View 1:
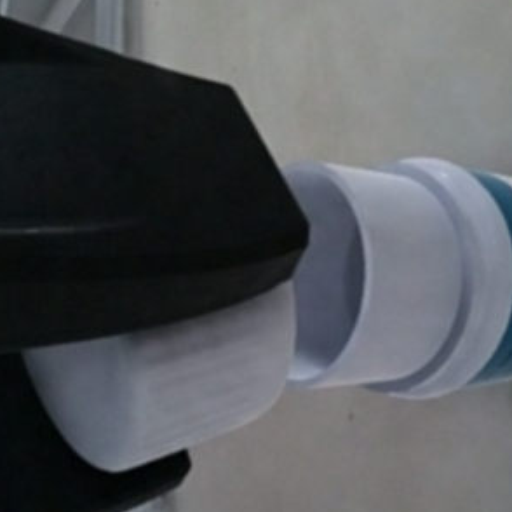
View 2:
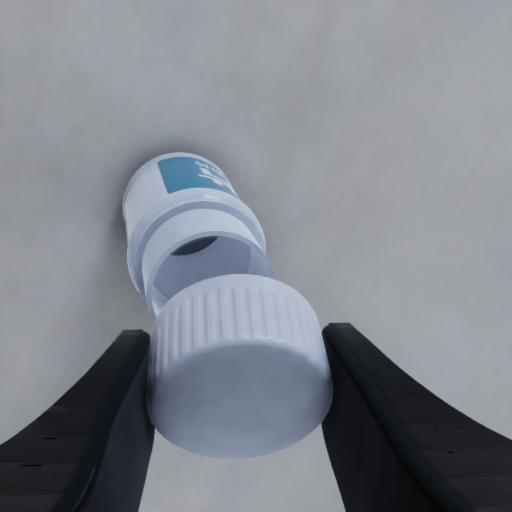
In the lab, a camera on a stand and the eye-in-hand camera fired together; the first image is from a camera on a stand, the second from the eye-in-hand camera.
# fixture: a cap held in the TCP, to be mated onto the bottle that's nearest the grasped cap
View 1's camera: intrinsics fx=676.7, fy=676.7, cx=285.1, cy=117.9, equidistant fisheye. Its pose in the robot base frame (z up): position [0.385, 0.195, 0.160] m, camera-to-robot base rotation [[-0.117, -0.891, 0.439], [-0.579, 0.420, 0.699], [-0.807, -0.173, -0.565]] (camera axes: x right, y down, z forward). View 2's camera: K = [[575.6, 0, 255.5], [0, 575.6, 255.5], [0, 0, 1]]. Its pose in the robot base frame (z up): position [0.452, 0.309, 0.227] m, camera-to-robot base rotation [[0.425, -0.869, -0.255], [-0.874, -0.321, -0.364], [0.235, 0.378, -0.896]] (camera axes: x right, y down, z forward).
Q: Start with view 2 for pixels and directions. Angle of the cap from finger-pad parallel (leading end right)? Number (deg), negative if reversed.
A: -2
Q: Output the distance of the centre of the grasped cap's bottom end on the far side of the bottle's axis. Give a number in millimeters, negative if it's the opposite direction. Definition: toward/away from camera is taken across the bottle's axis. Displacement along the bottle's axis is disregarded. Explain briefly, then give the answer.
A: View 2: leading end at [235, 338], bottle at [212, 292]
View 1: leading end at [194, 276], bottle at [293, 274]
Let g be the gap along the axis, d the offset away from view 2's camera, and s the offset to the right in view 2
s ≈ 1.0 mm
In view 2 it looks 10.9 mm out along the axis: 0.46 g + 0.89 d - 0.01 s = 10.9
In view 1 it looks 11.3 mm out along the axis: 0.8 g - 0.52 d - 0.3 s = 11.3
Solving: g = 16.8 mm, d = 3.6 mm
=> 3.6
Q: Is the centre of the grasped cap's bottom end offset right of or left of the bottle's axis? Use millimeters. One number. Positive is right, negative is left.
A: 1.0
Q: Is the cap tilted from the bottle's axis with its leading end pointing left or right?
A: Right
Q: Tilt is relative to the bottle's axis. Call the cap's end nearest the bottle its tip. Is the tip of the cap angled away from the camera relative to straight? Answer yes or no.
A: no
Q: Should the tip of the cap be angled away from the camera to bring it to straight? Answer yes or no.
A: yes
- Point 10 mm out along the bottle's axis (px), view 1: [229, 270]
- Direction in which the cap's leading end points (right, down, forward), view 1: [0.75, -0.09, 0.65]
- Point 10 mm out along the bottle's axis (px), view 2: [220, 312]
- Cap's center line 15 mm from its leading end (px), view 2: [240, 394]
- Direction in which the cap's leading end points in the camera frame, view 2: [-0.09, -0.60, 0.80]
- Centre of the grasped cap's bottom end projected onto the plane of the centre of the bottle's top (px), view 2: [221, 302]
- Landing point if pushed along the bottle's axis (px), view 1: [309, 281]
